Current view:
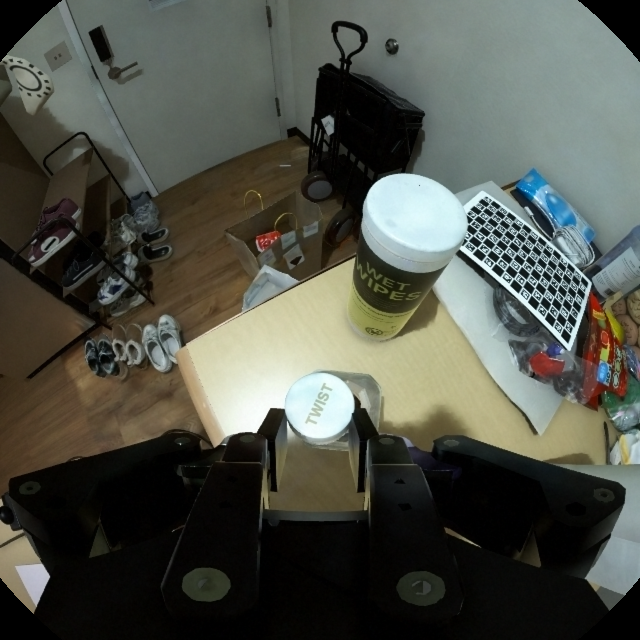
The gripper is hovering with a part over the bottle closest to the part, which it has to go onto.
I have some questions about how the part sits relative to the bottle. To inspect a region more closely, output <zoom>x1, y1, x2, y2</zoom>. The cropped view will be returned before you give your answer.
<zoom>240, 350, 400, 510</zoom>
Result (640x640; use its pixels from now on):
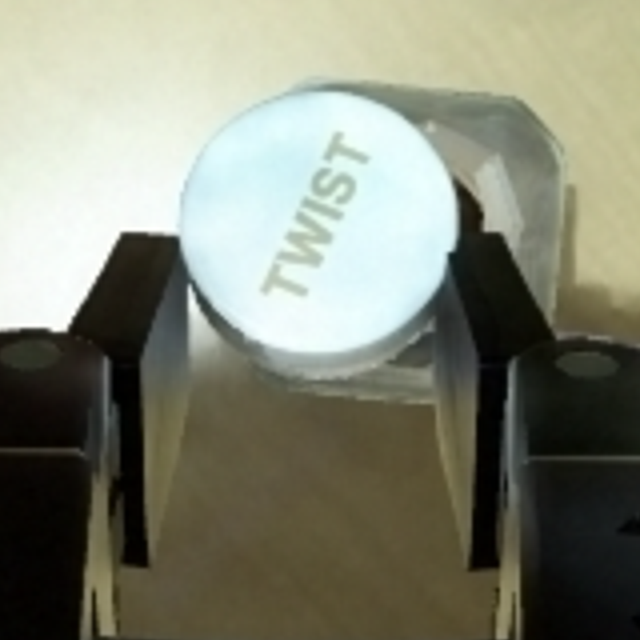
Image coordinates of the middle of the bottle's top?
(423, 218)
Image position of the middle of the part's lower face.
(319, 254)
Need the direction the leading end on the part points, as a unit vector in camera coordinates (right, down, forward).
[0.02, 0.48, 0.88]
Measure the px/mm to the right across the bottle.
7.5
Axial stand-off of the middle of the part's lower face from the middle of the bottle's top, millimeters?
Unclear when looking along the axis: roughly 0 to 13 mm. A look from the side would settle it.
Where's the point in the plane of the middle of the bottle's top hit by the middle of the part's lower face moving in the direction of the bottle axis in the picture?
(320, 257)
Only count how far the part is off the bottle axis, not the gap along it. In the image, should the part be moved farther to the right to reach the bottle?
Yes
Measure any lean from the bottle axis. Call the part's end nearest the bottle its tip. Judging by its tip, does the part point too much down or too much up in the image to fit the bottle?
down
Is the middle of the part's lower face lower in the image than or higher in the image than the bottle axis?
Lower
